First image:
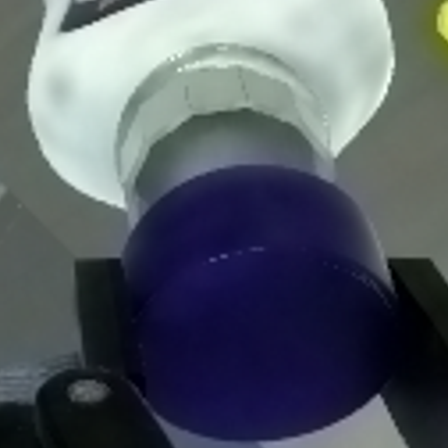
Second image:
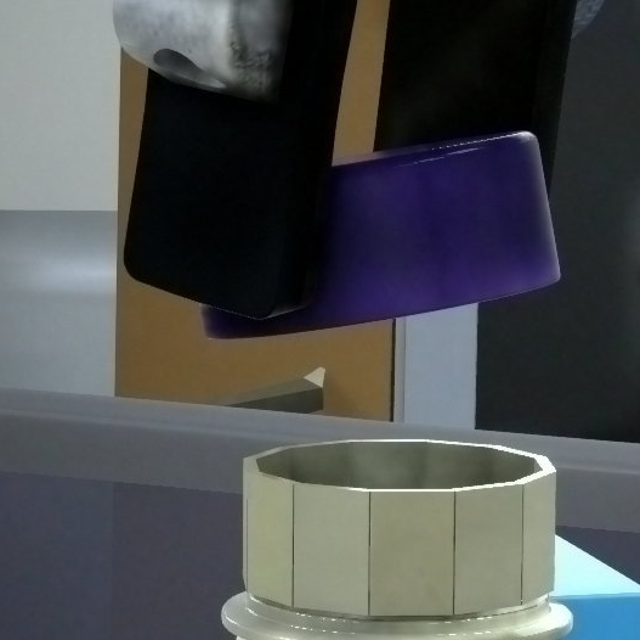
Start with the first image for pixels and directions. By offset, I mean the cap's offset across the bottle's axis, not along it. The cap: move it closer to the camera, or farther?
Closer

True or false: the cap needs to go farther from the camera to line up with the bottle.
False

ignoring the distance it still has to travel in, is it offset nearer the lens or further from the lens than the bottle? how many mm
further from the lens, 2.0 mm

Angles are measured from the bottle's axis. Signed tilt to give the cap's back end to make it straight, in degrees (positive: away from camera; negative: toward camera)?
-11°

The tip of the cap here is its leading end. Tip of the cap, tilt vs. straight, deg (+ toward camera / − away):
11°
